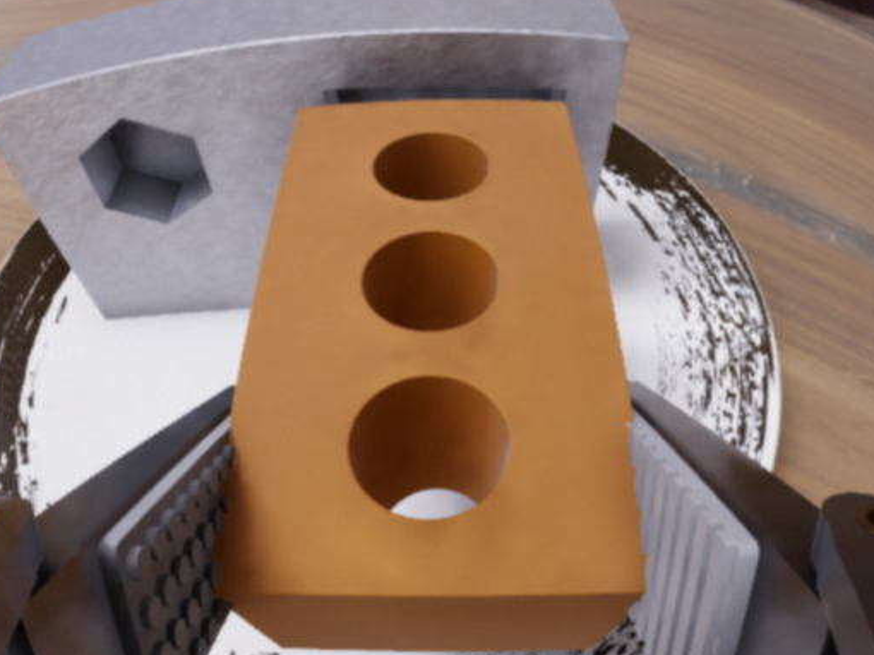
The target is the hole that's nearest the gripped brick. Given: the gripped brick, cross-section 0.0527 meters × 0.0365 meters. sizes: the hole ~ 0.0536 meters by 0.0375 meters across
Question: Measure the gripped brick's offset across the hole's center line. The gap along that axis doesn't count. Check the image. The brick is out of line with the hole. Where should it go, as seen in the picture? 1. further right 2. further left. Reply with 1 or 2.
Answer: 1
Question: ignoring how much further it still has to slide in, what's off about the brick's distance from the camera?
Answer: it's too close
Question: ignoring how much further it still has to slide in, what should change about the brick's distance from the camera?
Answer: make it farther
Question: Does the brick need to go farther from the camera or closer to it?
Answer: Farther from the camera, by 6.2 mm.
